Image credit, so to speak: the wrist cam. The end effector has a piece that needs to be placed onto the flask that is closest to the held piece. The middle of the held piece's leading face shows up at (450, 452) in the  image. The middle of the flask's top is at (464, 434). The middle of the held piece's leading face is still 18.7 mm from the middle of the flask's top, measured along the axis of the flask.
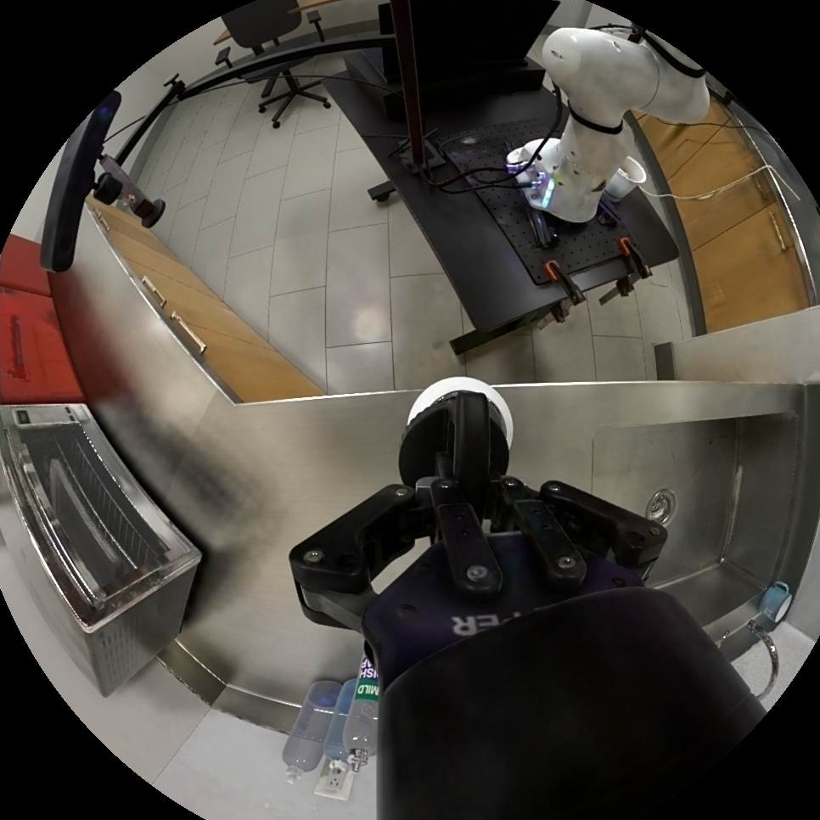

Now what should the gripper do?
Swing the piece's rear end 7° left and 9° up in the image, pivoting on its leading end. Move the piece 10.7 mm right and 10.4 mm up in the image. Then guide it straight on.

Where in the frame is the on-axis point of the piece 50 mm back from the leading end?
(466, 480)

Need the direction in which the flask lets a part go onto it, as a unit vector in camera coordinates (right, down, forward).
[0.05, -0.05, 1.00]

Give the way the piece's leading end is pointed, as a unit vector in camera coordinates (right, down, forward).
[-0.07, -0.21, 0.98]

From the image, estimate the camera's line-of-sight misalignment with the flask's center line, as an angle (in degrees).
7°

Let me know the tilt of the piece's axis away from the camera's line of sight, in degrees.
20°

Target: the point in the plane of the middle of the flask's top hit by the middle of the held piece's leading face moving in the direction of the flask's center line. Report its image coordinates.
(449, 448)

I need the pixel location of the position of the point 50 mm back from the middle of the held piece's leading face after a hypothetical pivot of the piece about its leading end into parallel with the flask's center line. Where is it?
(454, 466)

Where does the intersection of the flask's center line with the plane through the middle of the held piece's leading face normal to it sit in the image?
(466, 436)

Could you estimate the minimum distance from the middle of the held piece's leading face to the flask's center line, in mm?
14.9 mm
